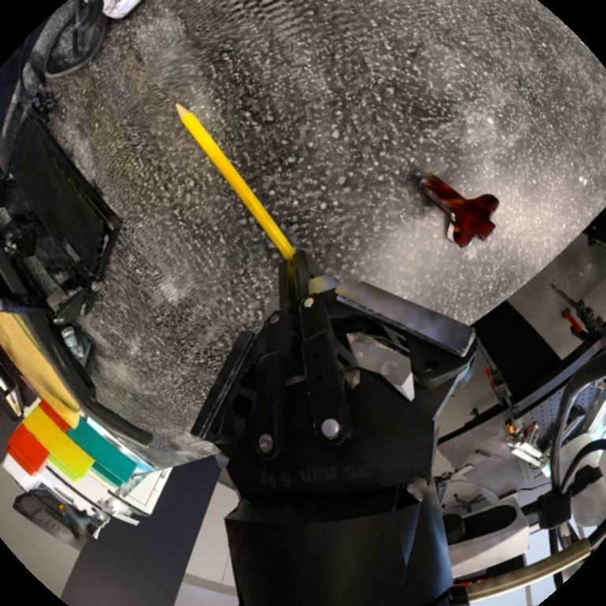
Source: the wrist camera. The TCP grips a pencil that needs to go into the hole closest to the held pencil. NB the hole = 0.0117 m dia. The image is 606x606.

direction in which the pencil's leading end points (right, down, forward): [0.54, 0.70, 0.47]
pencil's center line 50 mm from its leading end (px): (315, 290)
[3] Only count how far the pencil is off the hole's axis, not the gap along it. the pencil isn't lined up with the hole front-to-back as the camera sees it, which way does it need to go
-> forward, toward the camera
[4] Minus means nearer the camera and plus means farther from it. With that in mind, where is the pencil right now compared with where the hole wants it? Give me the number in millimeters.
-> +2.8 mm
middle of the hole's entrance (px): (356, 357)
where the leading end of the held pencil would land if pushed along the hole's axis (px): (359, 352)
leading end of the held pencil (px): (350, 339)
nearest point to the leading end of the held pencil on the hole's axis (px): (347, 345)
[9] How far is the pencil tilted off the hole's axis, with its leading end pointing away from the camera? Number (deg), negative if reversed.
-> 9
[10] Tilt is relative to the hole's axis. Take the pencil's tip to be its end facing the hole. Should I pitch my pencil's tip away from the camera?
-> No.
